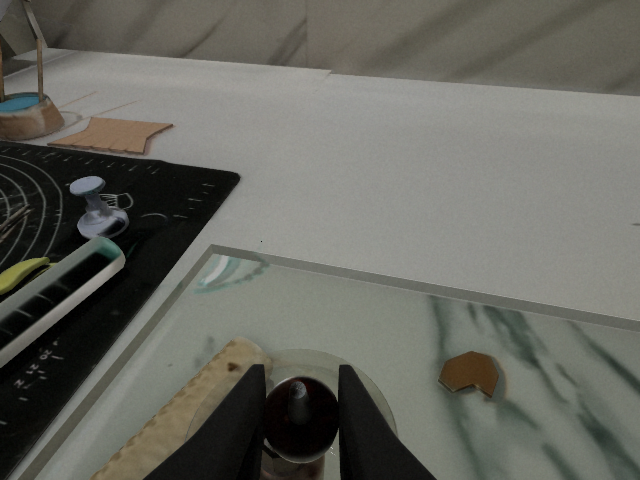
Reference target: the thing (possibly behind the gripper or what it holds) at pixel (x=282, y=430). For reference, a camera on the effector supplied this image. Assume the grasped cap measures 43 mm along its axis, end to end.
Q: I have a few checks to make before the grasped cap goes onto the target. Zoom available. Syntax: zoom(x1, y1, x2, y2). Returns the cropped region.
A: zoom(170, 210, 440, 480)
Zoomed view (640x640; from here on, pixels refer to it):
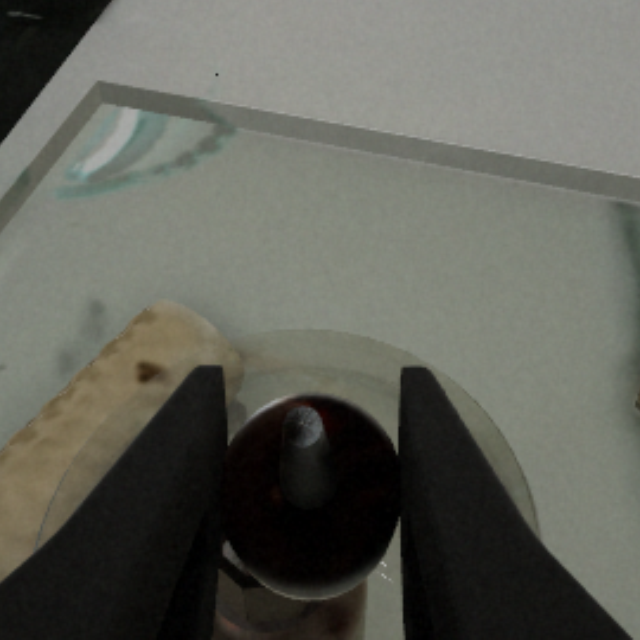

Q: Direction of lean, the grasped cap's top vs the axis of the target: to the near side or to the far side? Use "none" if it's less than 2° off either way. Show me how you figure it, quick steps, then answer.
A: If it were straight, the grasped cap would be seen about 25° from end-on
It's seen about 8° from end-on
Its top leans 25 - 8 = 17° to the near side, so its leading end points to the far side
=> Near side

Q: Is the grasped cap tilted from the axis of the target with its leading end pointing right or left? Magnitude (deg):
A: Right, 2°
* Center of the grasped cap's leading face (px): (312, 506)
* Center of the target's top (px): (266, 522)
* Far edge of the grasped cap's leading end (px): (304, 420)
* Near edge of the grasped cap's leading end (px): (322, 601)
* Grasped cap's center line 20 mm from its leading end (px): (308, 475)
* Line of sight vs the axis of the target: 25°
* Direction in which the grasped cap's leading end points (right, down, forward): [-0.02, 0.55, 0.83]
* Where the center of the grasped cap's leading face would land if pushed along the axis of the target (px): (313, 516)
